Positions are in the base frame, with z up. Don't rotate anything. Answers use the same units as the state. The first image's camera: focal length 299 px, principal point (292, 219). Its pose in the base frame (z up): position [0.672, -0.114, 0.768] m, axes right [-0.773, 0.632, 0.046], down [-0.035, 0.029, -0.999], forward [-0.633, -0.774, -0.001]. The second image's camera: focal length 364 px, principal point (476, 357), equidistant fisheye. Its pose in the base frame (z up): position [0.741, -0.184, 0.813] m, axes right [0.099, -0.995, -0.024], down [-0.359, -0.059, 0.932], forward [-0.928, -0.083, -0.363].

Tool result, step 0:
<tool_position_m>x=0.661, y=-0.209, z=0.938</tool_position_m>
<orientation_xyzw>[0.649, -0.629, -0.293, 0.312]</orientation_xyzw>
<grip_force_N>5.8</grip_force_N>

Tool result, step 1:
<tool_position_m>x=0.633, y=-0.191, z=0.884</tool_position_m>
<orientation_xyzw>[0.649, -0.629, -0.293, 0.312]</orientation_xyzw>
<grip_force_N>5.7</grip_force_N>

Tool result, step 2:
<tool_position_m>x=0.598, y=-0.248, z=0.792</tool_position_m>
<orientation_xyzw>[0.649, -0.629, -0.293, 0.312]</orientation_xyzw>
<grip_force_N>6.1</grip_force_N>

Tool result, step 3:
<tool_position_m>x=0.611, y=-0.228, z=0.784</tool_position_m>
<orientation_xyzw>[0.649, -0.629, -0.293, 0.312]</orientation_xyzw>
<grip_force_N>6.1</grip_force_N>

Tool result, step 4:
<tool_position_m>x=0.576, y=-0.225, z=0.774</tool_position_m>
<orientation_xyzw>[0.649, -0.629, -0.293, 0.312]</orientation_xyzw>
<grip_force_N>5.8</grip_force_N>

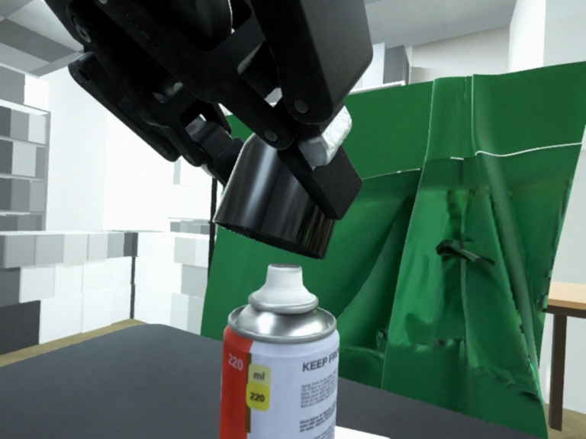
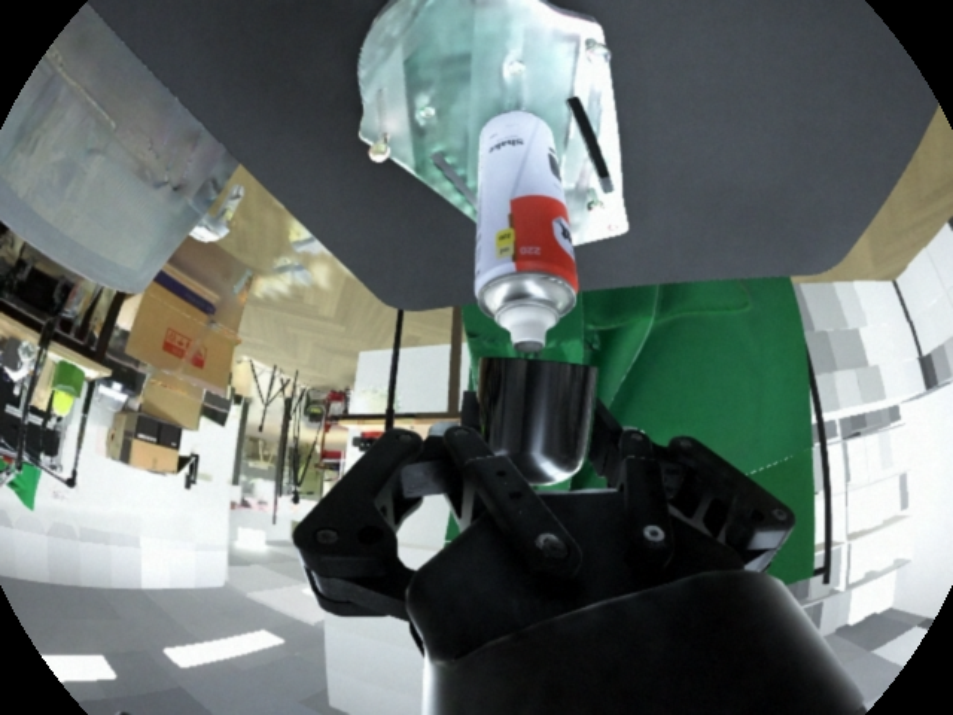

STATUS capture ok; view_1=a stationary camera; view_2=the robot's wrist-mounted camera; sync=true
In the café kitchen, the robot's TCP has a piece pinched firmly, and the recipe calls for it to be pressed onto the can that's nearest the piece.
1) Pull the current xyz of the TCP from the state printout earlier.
x=0.576, y=-0.225, z=0.774
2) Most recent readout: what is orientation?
[0.649, -0.629, -0.293, 0.312]
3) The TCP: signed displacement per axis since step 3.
x=-0.035, y=0.003, z=-0.010
